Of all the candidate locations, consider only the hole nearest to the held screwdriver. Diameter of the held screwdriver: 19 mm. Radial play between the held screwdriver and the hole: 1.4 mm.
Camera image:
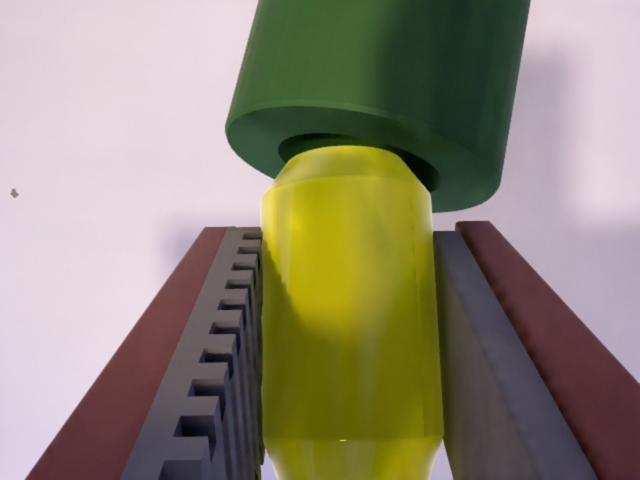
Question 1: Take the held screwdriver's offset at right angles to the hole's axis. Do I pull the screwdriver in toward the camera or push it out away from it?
Push it out away from the camera, 11.7 mm.
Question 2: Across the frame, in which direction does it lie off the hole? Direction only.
left
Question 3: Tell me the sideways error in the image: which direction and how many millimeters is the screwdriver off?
Left, 1.9 mm
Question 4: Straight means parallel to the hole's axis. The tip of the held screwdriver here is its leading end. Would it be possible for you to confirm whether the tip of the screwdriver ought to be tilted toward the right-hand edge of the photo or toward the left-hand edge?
It ought to be tilted toward the right-hand edge.
